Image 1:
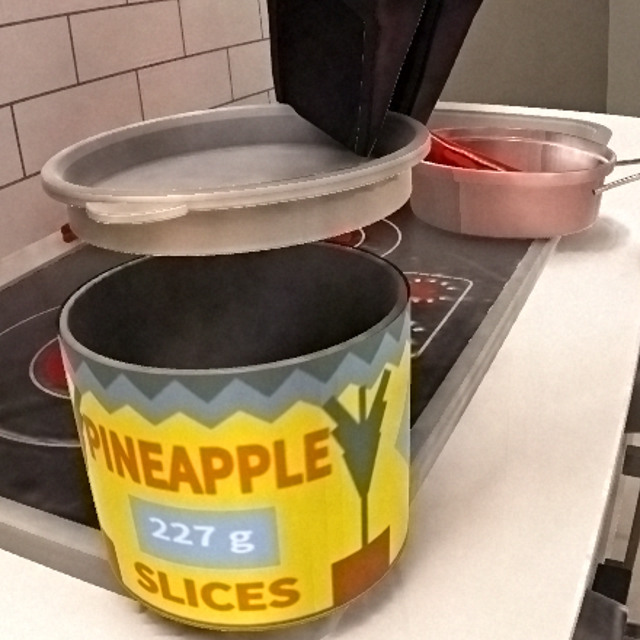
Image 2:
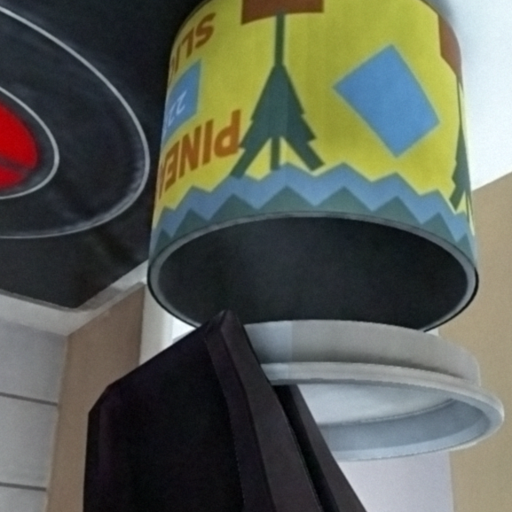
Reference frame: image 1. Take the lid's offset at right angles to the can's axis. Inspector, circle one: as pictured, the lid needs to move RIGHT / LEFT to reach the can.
Left

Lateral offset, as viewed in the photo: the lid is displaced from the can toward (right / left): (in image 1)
Right

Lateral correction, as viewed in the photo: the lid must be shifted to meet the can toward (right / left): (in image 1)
Left
